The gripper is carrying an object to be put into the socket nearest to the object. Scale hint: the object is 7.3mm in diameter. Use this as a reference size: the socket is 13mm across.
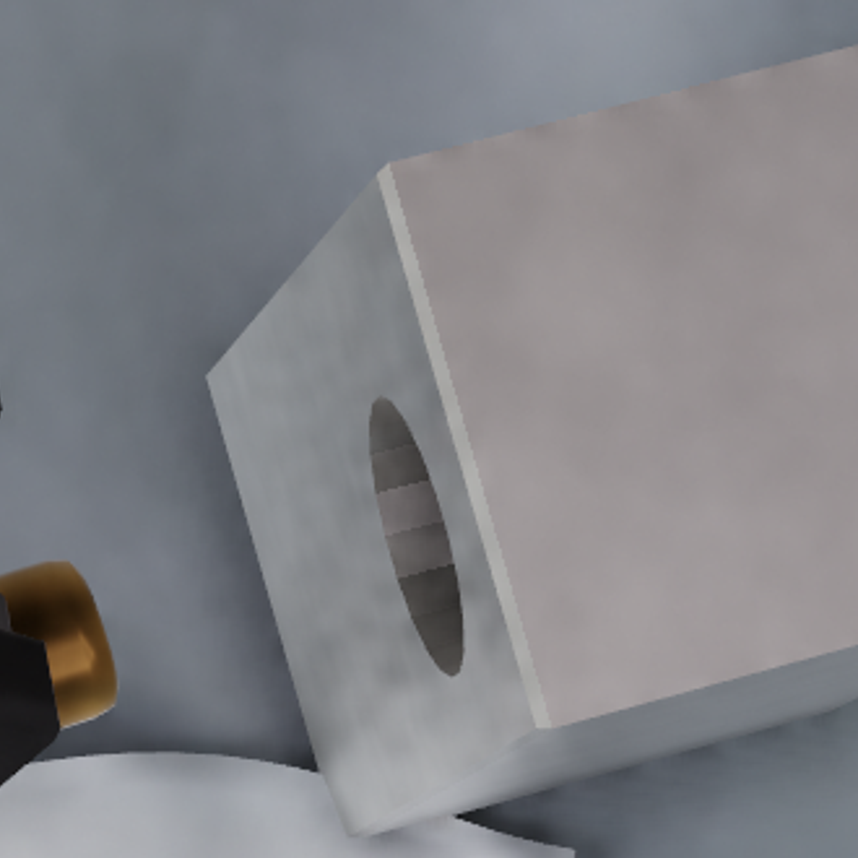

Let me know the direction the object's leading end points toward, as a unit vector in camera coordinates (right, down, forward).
[0.94, -0.31, 0.16]
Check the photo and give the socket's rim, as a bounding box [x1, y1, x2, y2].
[369, 395, 463, 677]
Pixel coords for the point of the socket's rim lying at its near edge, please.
(446, 528)
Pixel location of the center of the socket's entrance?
(416, 537)
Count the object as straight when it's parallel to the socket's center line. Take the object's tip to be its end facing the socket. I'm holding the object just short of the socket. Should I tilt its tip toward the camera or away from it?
Away from the camera.
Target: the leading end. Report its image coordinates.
(98, 629)
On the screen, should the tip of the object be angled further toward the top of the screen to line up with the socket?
No
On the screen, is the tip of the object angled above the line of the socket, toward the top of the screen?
Yes
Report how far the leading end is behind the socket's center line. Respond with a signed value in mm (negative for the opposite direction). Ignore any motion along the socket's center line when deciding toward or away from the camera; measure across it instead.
-3.0
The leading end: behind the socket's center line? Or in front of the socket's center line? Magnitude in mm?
in front, 3.0 mm
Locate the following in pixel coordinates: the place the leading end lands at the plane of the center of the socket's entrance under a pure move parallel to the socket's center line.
(431, 541)
